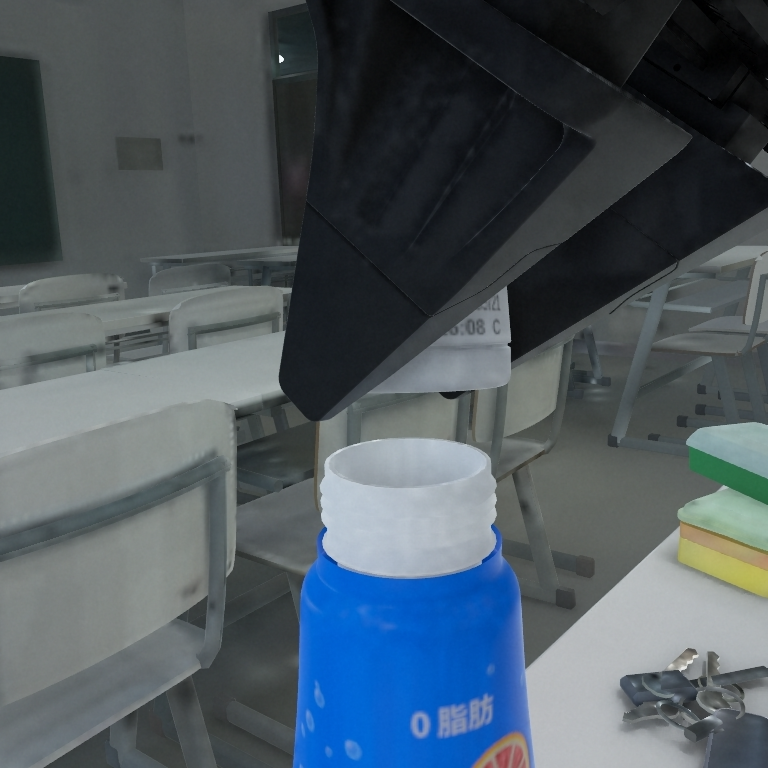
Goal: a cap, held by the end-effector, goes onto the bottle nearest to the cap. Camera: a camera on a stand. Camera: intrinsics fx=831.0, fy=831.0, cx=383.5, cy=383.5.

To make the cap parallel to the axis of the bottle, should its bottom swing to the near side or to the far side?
Far side
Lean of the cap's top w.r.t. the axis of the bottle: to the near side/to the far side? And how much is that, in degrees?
9 deg to the far side
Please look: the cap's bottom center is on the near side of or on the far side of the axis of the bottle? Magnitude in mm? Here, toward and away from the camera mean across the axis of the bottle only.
2.5 mm to the near side
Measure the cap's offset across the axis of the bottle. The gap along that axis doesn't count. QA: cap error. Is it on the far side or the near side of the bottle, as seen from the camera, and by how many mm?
Near side, 2.5 mm
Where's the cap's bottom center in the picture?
(401, 385)
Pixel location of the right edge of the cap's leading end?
(509, 384)
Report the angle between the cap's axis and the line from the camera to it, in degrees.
86
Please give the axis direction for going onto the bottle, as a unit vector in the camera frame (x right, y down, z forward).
[0.02, 0.97, 0.22]
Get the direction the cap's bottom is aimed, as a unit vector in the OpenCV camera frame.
[0.02, 1.00, 0.06]
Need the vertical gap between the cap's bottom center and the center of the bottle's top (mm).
15.7
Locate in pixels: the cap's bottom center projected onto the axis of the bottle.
(405, 382)
